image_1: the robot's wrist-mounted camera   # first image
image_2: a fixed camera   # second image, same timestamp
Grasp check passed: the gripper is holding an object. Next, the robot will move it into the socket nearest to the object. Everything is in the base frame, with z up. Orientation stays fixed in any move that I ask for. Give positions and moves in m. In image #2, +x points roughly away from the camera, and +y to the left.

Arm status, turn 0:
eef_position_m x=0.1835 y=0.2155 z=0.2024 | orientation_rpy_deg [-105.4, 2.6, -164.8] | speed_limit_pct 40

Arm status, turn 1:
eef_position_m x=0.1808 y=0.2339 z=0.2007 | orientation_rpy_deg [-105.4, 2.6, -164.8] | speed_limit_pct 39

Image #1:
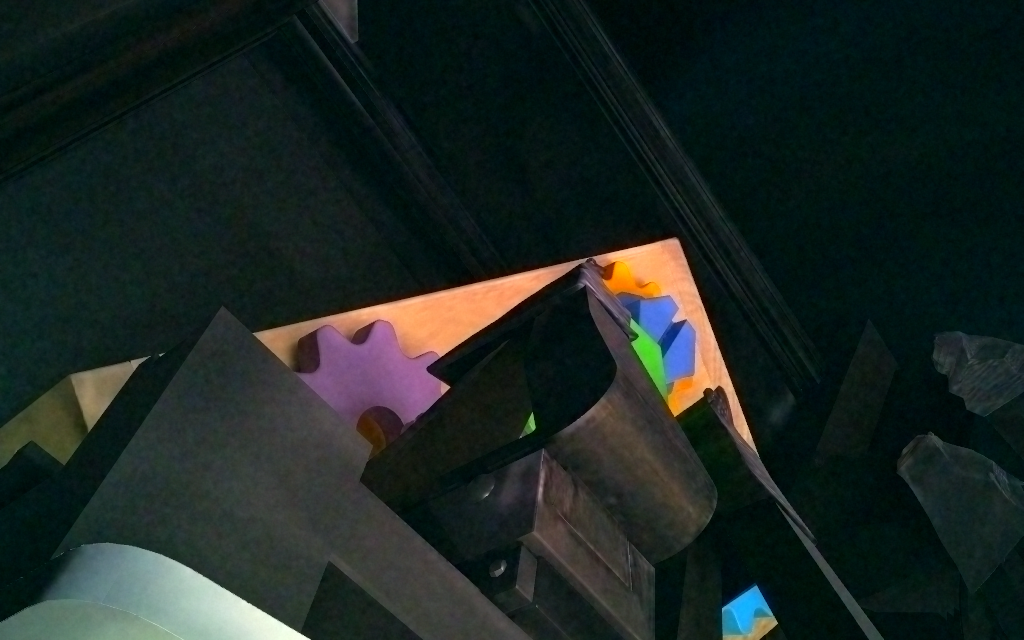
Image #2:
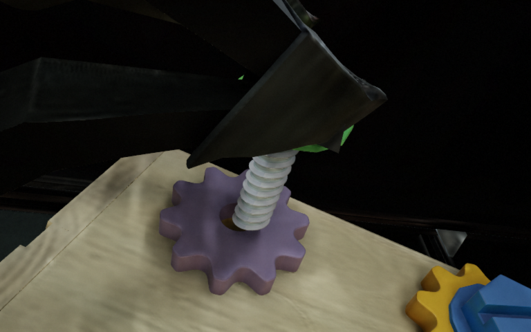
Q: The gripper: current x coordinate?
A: 0.1808
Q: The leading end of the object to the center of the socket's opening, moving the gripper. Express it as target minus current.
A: x=0.0058 y=0.0031 z=-0.0046
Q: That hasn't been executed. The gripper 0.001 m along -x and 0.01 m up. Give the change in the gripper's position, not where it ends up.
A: x=-0.0010 y=0.0000 z=0.0100
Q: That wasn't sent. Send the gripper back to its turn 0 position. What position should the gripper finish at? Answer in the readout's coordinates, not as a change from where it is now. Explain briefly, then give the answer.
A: Now at x=0.1808 y=0.2339 z=0.2007
Move by x=0.0027 y=-0.0184 z=0.0017
x: 0.1808 + 0.0027 = 0.1835
y: 0.2339 - 0.0184 = 0.2155
z: 0.2007 + 0.0017 = 0.2024
So: x=0.1835 y=0.2155 z=0.2024
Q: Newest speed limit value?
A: 39%
